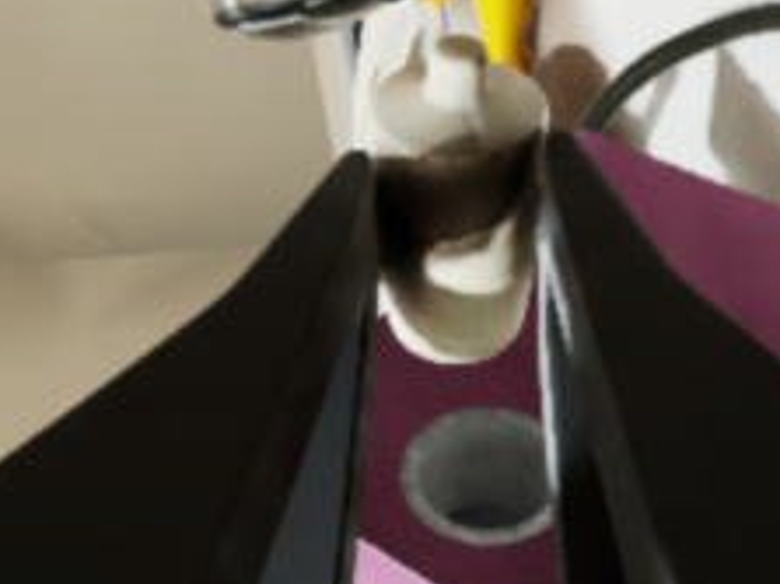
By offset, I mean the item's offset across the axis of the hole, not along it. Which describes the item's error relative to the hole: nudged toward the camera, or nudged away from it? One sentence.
It's nudged away from the camera.
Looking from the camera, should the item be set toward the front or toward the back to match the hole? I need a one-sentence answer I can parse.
It should be set toward the front.
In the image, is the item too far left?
Yes
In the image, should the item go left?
No
